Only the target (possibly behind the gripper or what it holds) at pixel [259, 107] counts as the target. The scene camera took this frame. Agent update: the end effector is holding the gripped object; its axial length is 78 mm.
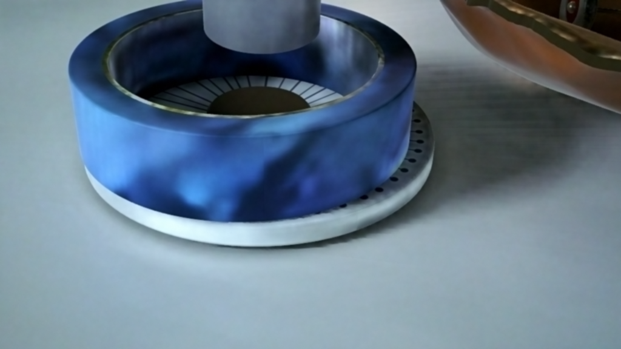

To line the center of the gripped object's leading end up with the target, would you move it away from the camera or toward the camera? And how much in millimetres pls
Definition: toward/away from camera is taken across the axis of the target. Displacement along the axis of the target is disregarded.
Toward, 4.1 mm

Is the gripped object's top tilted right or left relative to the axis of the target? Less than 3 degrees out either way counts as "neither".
neither

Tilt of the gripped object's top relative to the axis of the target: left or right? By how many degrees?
0 degrees

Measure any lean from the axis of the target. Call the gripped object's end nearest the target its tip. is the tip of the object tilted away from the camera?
yes

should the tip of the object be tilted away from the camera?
no

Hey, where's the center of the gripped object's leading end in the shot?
(262, 26)

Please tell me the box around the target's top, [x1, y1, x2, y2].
[206, 84, 312, 133]

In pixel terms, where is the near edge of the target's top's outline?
(259, 133)

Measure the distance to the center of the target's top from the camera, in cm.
22.4 cm

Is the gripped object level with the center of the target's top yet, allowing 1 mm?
No

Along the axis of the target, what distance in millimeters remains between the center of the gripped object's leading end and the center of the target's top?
22.7 mm

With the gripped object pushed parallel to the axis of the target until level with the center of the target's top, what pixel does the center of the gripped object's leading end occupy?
(262, 101)

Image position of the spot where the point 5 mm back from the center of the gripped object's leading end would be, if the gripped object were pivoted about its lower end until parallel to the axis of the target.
(261, 8)
